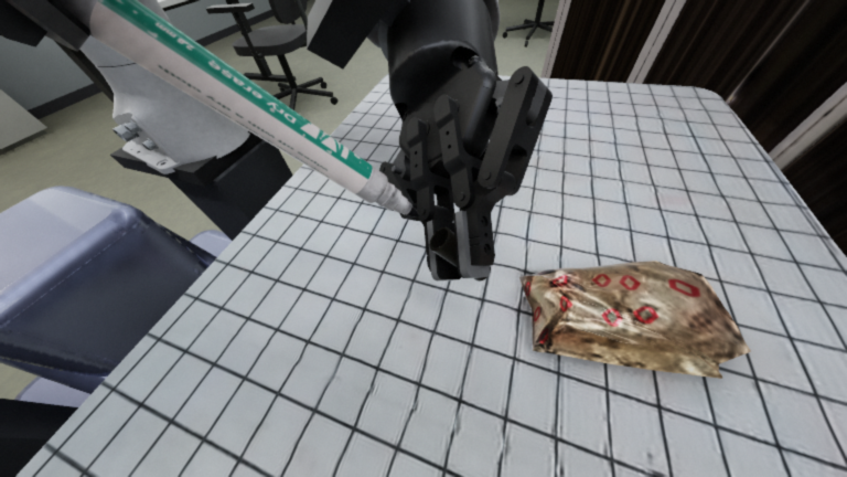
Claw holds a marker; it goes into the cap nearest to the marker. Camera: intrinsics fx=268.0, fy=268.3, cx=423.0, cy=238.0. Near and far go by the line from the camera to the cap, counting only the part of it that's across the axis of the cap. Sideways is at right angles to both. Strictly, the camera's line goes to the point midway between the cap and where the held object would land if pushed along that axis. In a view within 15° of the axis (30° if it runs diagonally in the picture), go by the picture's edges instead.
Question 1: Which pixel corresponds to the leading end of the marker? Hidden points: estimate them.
(418, 216)
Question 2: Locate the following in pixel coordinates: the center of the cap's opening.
(439, 238)
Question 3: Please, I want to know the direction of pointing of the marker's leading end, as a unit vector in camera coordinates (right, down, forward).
[0.71, 0.42, 0.56]
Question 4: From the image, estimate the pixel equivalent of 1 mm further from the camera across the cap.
1.0
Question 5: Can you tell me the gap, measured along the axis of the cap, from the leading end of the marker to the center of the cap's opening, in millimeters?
18 mm
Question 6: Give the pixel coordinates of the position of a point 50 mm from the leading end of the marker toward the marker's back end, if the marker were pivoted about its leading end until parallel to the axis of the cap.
(341, 155)
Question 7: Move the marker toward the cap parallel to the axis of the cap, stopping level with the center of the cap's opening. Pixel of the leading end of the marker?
(440, 233)
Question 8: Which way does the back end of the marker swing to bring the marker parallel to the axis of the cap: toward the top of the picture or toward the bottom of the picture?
Up
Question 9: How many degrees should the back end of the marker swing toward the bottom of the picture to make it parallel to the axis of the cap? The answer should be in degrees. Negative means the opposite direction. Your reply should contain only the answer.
-5
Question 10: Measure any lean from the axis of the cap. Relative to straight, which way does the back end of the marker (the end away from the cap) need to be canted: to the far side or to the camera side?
Far side
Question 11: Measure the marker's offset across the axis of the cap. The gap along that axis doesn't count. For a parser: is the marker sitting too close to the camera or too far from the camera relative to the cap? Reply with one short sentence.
It is too far from the camera.
